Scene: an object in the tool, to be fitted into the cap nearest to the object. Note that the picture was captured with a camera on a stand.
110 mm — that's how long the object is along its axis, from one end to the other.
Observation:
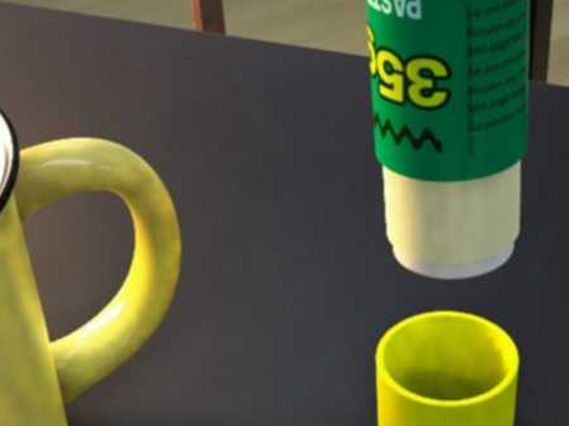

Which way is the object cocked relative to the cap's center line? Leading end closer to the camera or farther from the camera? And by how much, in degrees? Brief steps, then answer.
If it were straight, the object would be seen about 53° from end-on
It's seen about 59° from end-on
Its top leans 59 - 53 = 6° farther from the camera, so its leading end points closer to the camera
Final answer: 6 degrees closer
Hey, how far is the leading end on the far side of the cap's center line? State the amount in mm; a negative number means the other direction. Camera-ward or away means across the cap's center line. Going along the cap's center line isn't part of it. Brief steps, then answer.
Leading end at [453, 249], cap at [446, 356]
Gap along the axis ≈ 24.2 mm
Pushed straight in, it lands at [450, 336]
Its miss has a component of 20.2 px farther from the camera
Scale that way ≈ 3.03 px/mm
Offset = 20.2 / 3.03 = 6.7 mm
Final answer: 6.7
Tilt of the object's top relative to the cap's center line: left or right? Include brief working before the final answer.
Leading end at [453, 249]
50 mm back along its center line: [447, 18]
If it were straight, that would be at [458, 29]
The difference has a component of 11.4 px left
At about 5.51 px/mm, that's 11.4 / 5.51 = 2.1 mm
Its top leans asin(2.1 / 50) = 2° that way, so its leading end points right
Final answer: Left
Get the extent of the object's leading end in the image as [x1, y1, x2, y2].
[393, 219, 513, 280]
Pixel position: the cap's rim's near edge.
[445, 401]
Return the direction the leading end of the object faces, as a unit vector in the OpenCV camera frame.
[0.11, 0.83, 0.54]
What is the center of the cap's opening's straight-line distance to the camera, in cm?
26.2 cm
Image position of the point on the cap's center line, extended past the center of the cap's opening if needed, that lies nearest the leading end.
[448, 268]
